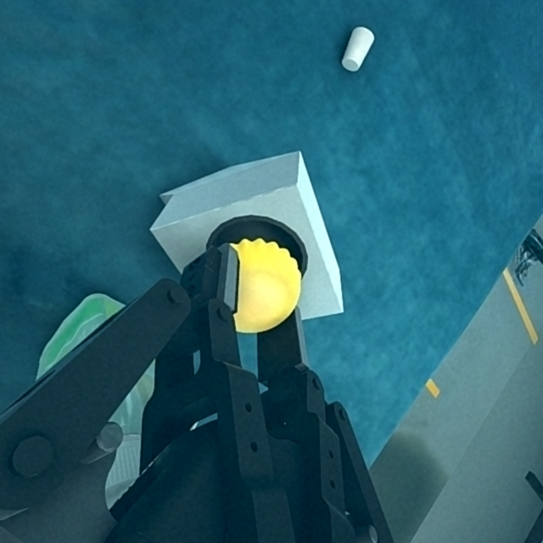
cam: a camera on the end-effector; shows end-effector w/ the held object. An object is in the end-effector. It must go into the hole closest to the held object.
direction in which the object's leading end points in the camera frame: [-0.19, -0.53, 0.83]
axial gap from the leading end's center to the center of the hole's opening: 15.0 mm
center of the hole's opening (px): (256, 260)
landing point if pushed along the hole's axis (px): (254, 259)
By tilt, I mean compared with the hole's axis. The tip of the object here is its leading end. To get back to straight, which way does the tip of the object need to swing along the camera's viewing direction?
Toward the camera
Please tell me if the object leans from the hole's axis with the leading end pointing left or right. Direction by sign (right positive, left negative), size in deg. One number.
-15
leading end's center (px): (250, 279)
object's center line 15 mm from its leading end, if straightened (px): (245, 301)
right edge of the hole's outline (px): (301, 269)
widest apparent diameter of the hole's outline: 93 px
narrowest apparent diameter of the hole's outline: 72 px
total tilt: 18°
